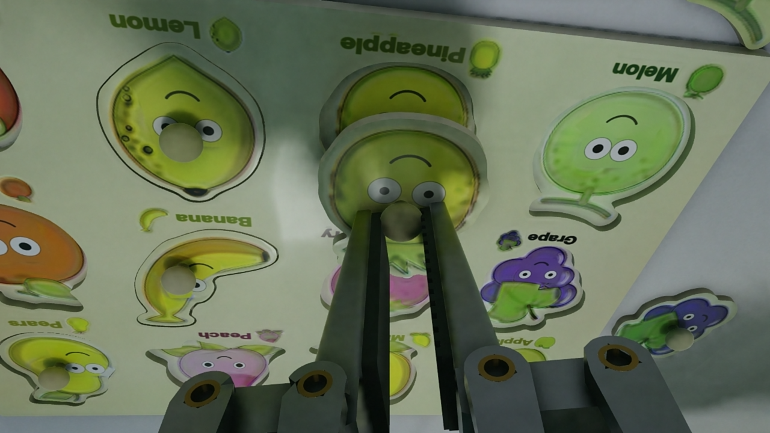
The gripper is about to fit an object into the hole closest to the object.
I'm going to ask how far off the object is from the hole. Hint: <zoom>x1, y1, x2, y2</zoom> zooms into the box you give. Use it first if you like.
<zoom>300, 0, 710, 410</zoom>
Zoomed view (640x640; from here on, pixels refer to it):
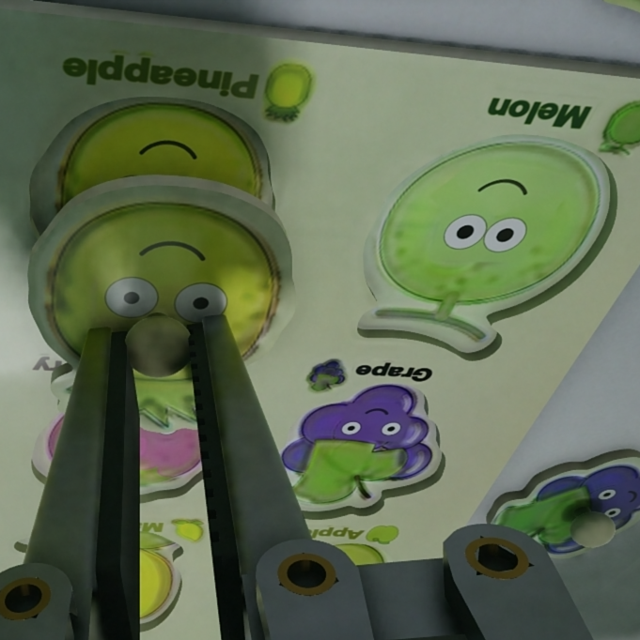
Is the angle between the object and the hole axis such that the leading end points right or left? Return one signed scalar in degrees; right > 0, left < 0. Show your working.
Leading end at (159, 315)
10 mm back along its center line: (161, 351)
If it were straight, that would be at (163, 350)
The difference has a component of 2.4 px left
At about 5.38 px/mm, that's 2.4 / 5.38 = 0.4 mm
Its rear end leans asin(0.4 / 10) = 2° that way, so its leading end points right
Answer: 2
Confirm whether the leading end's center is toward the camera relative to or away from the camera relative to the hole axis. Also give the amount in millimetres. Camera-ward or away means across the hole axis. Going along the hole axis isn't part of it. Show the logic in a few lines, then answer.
Leading end at (159, 315), hole at (148, 238)
Gap along the axis ≈ 23.1 mm
Pushed straight in, it lands at (150, 247)
Its miss has a component of 8.9 px away from the camera
Scale that way ≈ 3.81 px/mm
Offset = 8.9 / 3.81 = 2.3 mm
Answer: 2.3 mm away
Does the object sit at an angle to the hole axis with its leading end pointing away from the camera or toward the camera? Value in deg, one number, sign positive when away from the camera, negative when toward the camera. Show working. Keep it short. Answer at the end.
If it were straight, the object would be seen about 40° from end-on
It's seen about 41° from end-on
Its rear end leans 41 - 40 = 1° away from the camera, so its leading end points toward the camera
Answer: -1
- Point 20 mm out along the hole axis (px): (155, 296)
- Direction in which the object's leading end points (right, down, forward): [-0.01, -0.68, 0.73]
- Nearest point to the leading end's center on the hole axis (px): (157, 306)
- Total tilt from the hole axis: 3°
